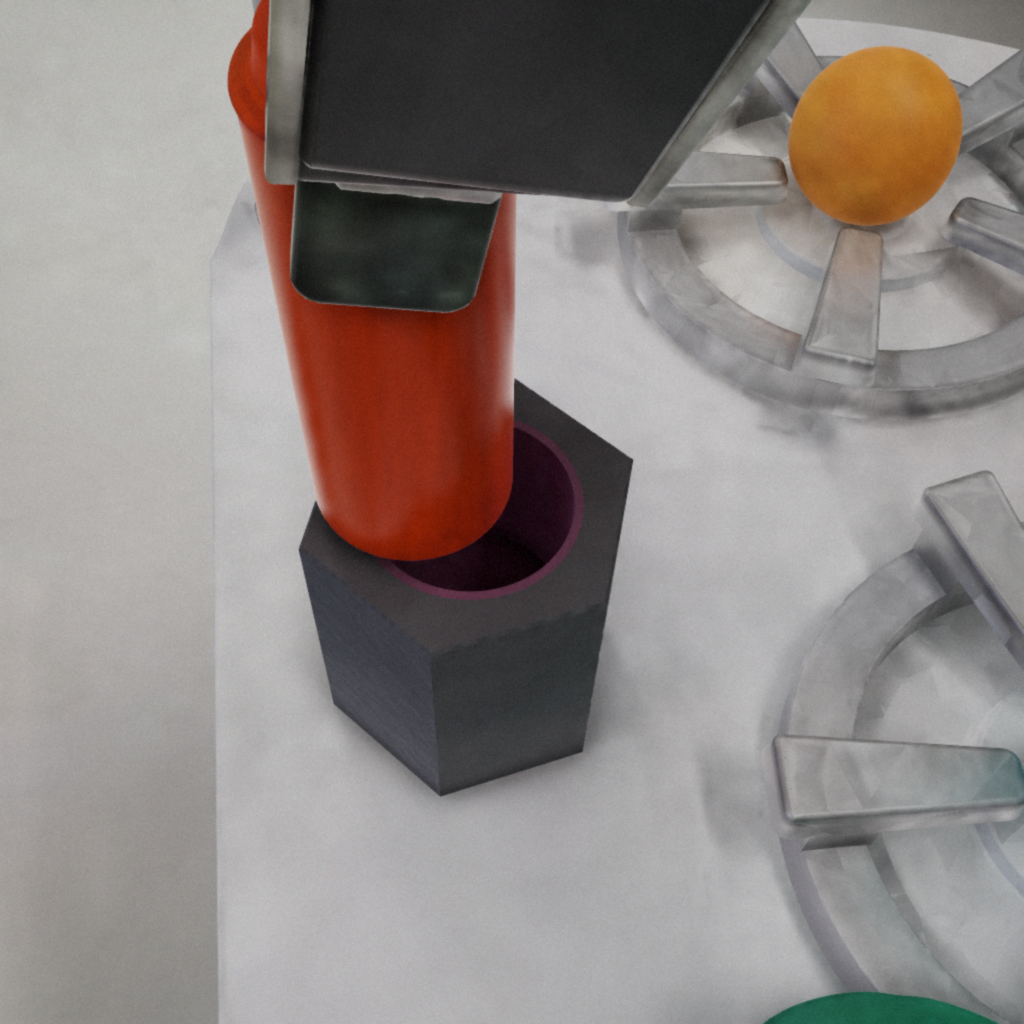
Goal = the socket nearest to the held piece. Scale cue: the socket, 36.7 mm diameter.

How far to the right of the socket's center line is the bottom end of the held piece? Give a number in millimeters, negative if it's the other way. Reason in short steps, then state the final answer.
Bottom at (413, 478), socket at (470, 501)
Gap along the axis ≈ 2.7 mm
Pushed straight in, it lands at (414, 487)
Its miss has a component of 55.3 px left
Scale that way ≈ 5.66 px/mm
Offset = 55.3 / 5.66 = 9.8 mm
So: -9.8

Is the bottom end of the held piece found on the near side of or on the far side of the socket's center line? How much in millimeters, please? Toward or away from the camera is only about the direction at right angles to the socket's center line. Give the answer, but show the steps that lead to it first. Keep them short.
Bottom at (413, 478), socket at (470, 501)
Gap along the axis ≈ 2.7 mm
Pushed straight in, it lands at (414, 487)
Its miss has a component of 15.9 px to the far side
Scale that way ≈ 4.65 px/mm
Offset = 15.9 / 4.65 = 3.4 mm
So: 3.4 mm to the far side

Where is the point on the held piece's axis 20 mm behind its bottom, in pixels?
(407, 407)

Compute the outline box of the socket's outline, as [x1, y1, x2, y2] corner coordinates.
[366, 419, 573, 591]

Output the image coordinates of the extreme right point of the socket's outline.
(574, 496)

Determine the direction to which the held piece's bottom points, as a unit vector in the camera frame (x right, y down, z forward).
[-0.01, 0.56, 0.83]

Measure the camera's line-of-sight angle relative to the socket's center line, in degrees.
34
